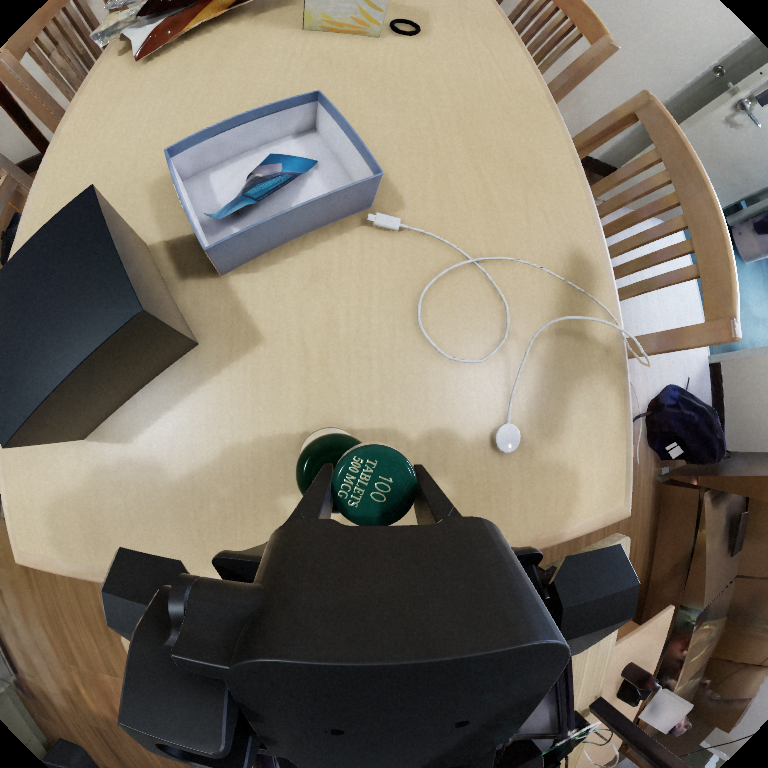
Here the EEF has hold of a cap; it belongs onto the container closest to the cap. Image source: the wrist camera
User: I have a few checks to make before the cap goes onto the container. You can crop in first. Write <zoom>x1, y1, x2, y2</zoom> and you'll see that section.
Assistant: <zoom>280, 400, 450, 570</zoom>
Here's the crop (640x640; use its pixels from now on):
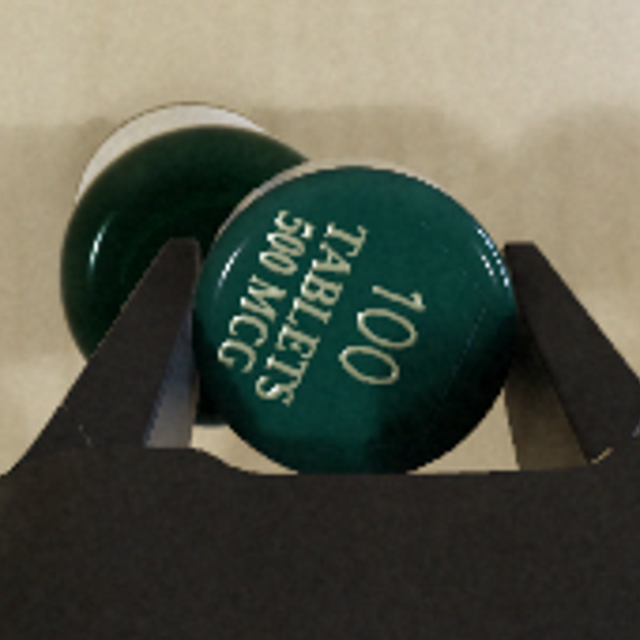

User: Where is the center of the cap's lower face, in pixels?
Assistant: (350, 302)

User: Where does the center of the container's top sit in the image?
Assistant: (226, 311)

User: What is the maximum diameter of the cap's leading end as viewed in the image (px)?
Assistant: 296 px

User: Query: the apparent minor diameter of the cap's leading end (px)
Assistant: 285 px

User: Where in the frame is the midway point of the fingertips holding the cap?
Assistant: (338, 268)

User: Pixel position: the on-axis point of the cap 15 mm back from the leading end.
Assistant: (354, 326)

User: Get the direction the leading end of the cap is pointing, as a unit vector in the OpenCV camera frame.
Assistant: [-0.07, 0.07, 1.00]

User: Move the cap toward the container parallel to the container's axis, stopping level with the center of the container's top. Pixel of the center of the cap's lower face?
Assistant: (332, 282)

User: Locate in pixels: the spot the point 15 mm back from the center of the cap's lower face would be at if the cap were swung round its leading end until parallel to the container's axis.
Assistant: (371, 325)

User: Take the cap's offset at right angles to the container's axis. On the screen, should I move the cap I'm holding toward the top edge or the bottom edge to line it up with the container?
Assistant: bottom

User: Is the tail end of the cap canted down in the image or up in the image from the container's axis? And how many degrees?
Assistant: down, 0.4 degrees

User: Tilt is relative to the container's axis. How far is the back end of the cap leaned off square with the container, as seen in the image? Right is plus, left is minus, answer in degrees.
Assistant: -7.9°

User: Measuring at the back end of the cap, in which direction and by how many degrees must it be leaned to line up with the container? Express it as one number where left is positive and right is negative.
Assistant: -7.9°
